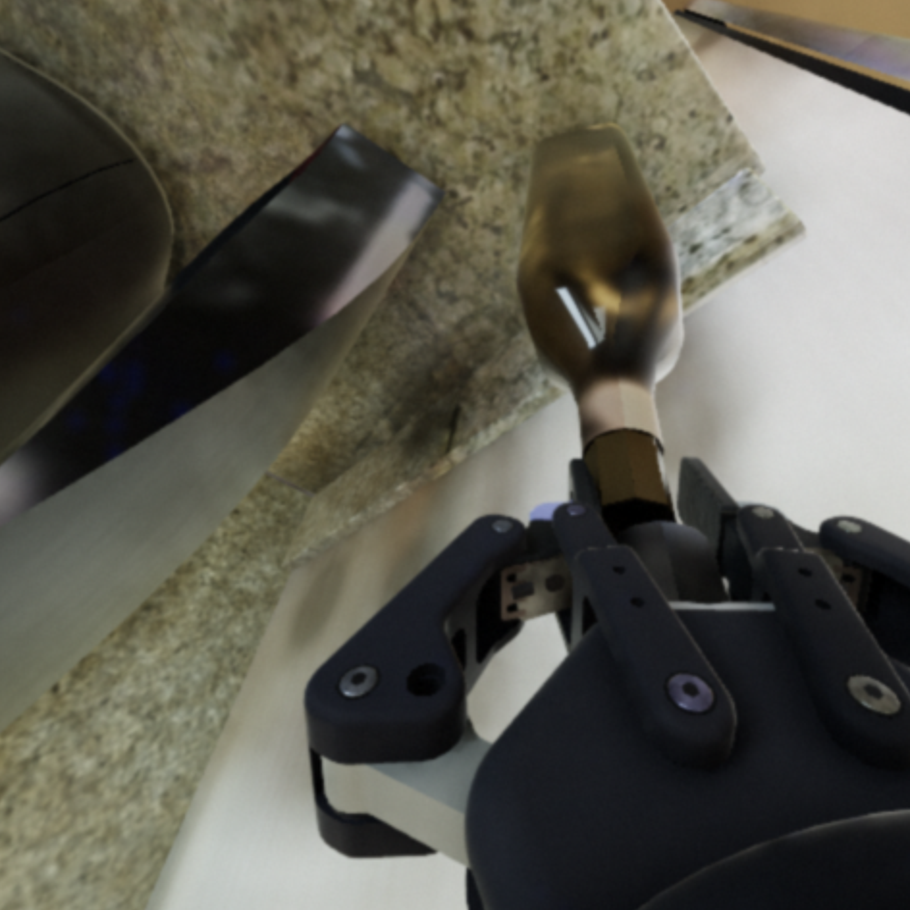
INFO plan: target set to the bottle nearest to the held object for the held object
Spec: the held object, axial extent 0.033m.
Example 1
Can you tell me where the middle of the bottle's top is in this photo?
(632, 523)
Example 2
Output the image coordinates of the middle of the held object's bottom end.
(655, 553)
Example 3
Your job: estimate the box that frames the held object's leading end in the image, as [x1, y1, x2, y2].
[600, 518, 710, 584]
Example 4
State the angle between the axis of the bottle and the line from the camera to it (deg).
58
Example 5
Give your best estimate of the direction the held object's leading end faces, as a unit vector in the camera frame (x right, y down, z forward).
[0.01, -0.57, 0.82]
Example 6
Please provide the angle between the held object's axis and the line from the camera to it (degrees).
56
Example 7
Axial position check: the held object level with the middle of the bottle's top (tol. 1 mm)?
no
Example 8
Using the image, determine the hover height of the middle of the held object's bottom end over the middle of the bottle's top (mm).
8.1
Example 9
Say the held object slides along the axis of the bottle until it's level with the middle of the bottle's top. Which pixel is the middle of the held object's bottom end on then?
(650, 528)
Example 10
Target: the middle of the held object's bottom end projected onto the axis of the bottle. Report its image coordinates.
(636, 549)
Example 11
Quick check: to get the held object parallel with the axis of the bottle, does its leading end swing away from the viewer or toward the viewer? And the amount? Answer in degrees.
5 deg toward
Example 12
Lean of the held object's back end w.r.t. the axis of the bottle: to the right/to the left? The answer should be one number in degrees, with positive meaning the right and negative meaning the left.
2
